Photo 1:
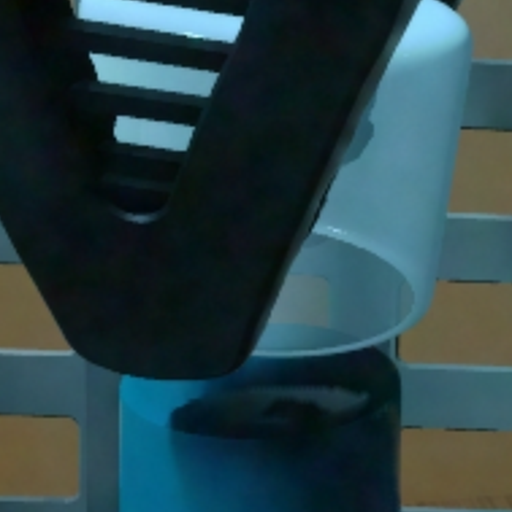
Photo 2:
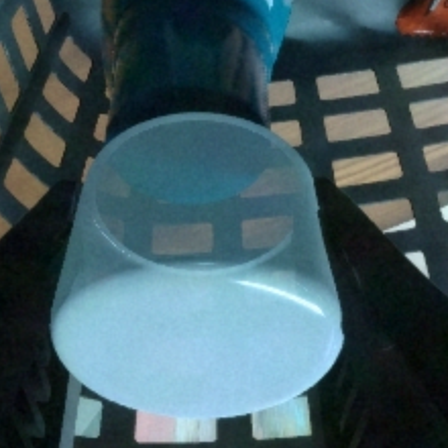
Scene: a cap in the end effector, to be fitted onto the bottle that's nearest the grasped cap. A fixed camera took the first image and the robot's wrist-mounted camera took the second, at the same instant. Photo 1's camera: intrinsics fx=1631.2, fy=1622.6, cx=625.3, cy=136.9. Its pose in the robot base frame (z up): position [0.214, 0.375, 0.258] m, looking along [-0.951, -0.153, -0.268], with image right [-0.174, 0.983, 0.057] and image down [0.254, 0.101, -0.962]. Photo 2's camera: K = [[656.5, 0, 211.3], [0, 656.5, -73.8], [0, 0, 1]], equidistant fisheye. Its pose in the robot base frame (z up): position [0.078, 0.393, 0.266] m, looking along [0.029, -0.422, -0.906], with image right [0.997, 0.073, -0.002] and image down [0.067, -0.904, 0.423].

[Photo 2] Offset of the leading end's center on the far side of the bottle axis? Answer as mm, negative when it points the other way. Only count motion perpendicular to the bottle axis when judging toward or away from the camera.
0.2
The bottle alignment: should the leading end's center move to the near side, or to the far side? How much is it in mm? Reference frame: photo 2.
0.2 mm to the near side
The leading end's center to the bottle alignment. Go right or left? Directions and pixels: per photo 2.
left
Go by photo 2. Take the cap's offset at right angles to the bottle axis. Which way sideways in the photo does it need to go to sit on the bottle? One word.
left
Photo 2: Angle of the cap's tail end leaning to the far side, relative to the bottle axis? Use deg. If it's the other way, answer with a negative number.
-7
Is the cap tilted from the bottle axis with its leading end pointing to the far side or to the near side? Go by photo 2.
far side
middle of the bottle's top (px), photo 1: [262, 368]
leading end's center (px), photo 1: [252, 280]
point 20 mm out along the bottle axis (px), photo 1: [261, 166]
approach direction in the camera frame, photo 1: [-0.06, 0.96, 0.27]
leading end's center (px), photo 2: [199, 203]
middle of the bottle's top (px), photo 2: [187, 155]
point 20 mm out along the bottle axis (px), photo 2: [183, 259]
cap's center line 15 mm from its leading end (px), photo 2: [197, 281]
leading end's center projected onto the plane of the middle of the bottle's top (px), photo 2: [200, 157]
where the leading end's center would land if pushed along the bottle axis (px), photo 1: [252, 376]
